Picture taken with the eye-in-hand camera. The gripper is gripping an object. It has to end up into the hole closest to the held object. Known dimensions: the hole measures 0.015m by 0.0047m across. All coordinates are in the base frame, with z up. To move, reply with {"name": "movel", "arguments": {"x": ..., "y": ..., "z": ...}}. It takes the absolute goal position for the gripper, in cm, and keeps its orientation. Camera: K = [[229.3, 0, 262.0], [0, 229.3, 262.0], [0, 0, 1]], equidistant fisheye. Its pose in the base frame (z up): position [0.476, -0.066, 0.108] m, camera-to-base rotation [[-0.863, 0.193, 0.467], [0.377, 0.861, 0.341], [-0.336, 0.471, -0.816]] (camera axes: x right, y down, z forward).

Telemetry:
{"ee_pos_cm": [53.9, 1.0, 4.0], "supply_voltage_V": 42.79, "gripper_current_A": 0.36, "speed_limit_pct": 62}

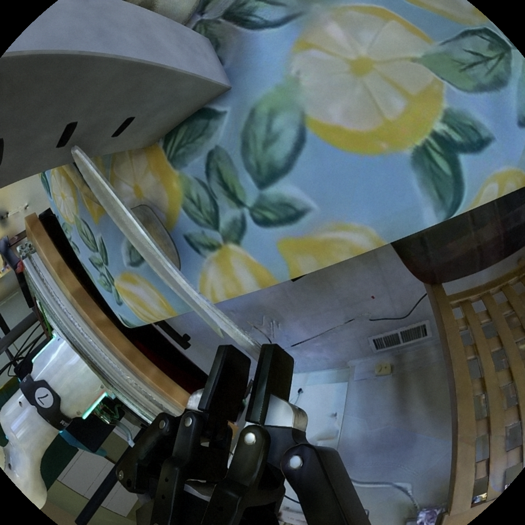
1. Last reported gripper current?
0.36 A
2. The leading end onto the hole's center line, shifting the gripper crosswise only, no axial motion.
{"name": "movel", "arguments": {"x": 53.3, "y": 1.0, "z": 4.4}}
